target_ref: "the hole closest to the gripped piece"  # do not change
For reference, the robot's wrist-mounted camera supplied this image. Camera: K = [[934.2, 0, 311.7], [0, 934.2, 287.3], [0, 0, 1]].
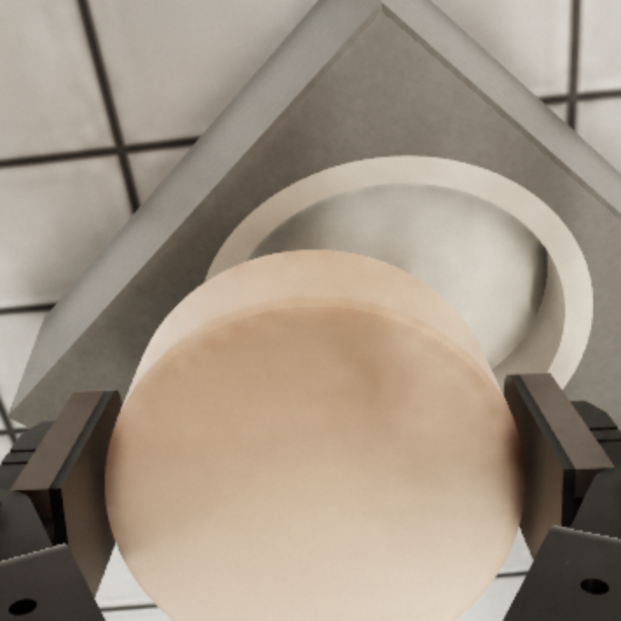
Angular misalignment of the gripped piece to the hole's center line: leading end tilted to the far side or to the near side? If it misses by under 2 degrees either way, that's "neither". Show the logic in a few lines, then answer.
If it were straight, the gripped piece would be seen about 43° from end-on
It's seen about 27° from end-on
Its tail end leans 43 - 27 = 16° to the near side, so its leading end points to the far side
So: Far side
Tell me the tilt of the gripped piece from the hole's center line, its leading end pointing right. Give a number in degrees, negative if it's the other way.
-1
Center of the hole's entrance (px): [394, 332]
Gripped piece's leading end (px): [313, 422]
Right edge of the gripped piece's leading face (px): [495, 407]
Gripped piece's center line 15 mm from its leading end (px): [314, 466]
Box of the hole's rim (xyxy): [225, 184, 565, 453]
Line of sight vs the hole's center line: 38 degrees
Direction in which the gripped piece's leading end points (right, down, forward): [-0.01, -0.33, 0.94]
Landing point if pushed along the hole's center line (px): [311, 336]
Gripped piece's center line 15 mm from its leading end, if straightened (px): [315, 486]
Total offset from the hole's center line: 16.3 mm
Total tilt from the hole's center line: 16 degrees
